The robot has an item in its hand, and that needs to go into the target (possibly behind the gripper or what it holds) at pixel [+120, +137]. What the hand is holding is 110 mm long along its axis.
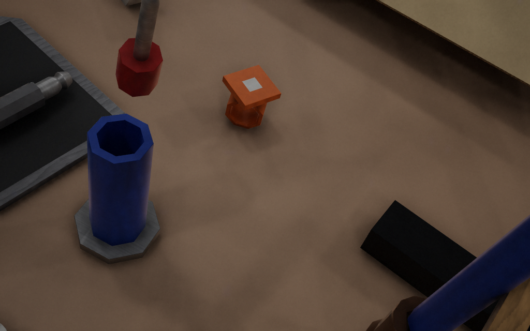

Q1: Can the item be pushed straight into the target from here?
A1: Not yet. Tilt the item's top 3° left and 12° away from the camera, pivoting on its bottom. Shift the item 6 mm left and 11 mm toward the camera. Then guide it straight in.
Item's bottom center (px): (136, 79)
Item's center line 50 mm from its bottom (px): (148, 14)
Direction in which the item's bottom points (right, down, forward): [-0.26, 0.41, 0.87]
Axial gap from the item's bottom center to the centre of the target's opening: 30 mm
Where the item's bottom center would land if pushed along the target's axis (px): (134, 121)
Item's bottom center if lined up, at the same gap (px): (122, 95)
